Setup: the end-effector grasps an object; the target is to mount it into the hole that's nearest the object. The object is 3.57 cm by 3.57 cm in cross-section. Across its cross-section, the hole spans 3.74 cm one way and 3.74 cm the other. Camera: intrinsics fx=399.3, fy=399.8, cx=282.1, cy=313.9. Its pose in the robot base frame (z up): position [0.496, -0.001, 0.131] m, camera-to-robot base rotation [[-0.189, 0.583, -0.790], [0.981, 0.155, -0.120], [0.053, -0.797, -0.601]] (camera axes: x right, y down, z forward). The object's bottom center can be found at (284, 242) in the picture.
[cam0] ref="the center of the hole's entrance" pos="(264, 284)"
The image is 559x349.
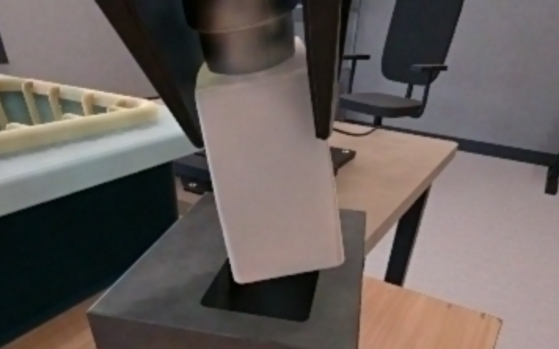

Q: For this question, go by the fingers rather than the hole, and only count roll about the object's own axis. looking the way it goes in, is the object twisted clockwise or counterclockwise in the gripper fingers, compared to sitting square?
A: counterclockwise
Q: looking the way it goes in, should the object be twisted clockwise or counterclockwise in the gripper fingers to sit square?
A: clockwise
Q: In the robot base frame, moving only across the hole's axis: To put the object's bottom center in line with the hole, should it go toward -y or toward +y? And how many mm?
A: 6 mm -y
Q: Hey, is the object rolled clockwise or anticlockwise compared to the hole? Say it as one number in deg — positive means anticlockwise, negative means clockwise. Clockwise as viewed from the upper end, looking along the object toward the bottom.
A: 17
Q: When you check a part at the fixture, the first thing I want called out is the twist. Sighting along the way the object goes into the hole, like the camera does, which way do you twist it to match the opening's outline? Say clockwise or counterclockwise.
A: clockwise
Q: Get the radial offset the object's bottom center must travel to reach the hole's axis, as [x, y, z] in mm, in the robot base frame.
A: [3.0, -5.9, 0.0]
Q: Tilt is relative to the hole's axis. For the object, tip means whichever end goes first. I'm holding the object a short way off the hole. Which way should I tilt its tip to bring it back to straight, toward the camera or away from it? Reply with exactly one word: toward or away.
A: toward
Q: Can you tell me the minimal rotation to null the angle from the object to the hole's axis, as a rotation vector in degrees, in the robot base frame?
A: [-9, -13, 0]
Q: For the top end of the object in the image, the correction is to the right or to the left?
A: right
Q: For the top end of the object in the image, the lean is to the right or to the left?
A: left
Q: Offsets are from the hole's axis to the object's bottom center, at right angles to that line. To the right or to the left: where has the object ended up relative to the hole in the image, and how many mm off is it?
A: To the right, 6 mm
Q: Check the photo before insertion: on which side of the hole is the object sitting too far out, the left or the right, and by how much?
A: The right, 6 mm
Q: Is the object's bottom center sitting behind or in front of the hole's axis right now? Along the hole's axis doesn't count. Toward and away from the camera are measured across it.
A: Behind
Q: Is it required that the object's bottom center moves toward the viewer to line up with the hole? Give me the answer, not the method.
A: Yes
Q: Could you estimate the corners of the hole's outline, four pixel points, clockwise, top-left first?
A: (230, 253), (320, 266), (307, 323), (197, 305)
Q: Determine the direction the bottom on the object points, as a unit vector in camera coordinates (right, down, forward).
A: [0.15, 0.66, 0.73]
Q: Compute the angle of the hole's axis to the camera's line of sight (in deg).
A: 57
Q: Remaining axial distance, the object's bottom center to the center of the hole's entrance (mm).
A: 16 mm
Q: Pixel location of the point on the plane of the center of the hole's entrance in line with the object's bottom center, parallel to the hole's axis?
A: (281, 282)
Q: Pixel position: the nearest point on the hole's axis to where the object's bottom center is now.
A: (265, 244)
